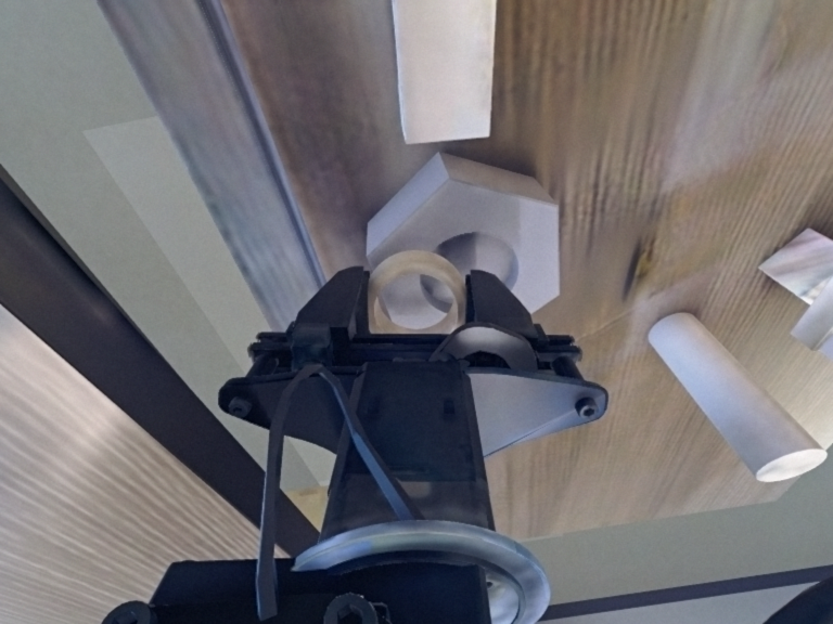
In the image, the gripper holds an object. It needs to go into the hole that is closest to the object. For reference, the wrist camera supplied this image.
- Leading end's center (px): (415, 295)
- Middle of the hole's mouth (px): (469, 277)
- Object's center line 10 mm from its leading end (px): (415, 306)
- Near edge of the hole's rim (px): (461, 233)
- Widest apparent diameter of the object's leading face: 97 px
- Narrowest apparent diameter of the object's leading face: 88 px
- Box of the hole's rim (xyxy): [419, 232, 518, 315]
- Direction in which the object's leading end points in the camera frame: [0.00, -0.47, 0.88]
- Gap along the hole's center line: 8.4 mm
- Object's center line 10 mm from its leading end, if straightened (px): (417, 310)
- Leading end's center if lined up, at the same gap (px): (473, 288)
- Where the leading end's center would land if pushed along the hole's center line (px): (414, 284)

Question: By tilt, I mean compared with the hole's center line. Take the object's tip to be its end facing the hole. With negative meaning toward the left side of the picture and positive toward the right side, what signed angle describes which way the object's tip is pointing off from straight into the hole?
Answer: +2°

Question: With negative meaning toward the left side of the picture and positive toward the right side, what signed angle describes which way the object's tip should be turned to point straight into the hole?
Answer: -2°

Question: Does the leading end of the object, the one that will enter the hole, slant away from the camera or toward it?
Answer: away

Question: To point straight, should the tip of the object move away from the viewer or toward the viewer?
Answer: toward
